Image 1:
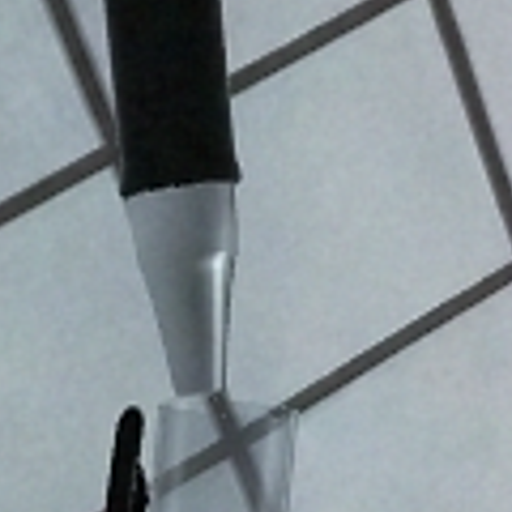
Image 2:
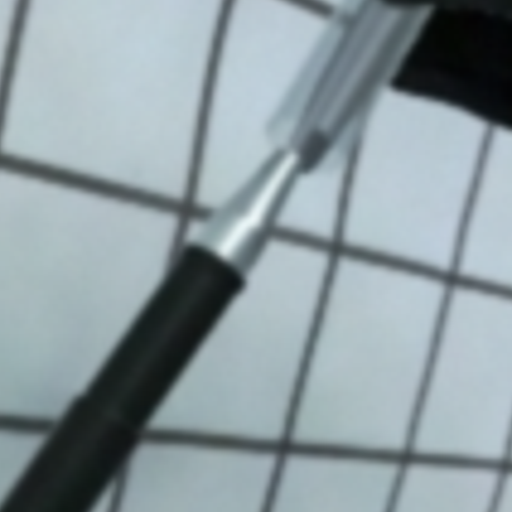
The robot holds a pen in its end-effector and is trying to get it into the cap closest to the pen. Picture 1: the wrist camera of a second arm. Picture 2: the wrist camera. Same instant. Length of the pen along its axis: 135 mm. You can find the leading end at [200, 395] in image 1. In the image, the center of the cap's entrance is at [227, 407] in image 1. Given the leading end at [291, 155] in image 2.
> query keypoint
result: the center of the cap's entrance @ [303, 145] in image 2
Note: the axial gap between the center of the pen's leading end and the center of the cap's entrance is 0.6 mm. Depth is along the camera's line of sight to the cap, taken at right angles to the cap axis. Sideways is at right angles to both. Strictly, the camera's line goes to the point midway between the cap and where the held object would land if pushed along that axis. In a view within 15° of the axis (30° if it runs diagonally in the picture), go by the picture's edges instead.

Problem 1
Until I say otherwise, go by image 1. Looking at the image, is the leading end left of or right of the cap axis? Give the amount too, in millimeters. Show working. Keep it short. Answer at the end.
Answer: Leading end at [200, 395], cap at [227, 407]
Gap along the axis ≈ 0.6 mm
Pushed straight in, it lands at [199, 404]
Its miss has a component of 27.8 px left
Scale that way ≈ 14.4 px/mm
Offset = 27.8 / 14.4 = 1.9 mm
So: Left, 1.9 mm
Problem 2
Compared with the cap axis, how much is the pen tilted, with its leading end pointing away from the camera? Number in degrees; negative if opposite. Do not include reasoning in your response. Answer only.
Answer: -5
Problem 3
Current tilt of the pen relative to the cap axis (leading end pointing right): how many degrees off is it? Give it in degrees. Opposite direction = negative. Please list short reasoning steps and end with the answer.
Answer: Leading end at [200, 395]
20 mm back along its center line: [173, 127]
If it were straight, that would be at [225, 121]
The difference has a component of 51.4 px left
At about 14.43 px/mm, that's 51.4 / 14.43 = 3.6 mm
Its rear end leans asin(3.6 / 20) = 10° that way, so its leading end points right
So: 10
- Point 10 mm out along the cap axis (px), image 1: [240, 270]
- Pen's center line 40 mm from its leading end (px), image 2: [93, 440]
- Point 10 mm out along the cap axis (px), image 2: [262, 216]
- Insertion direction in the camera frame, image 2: [0.51, -0.84, 0.19]
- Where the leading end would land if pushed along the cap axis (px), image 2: [294, 150]
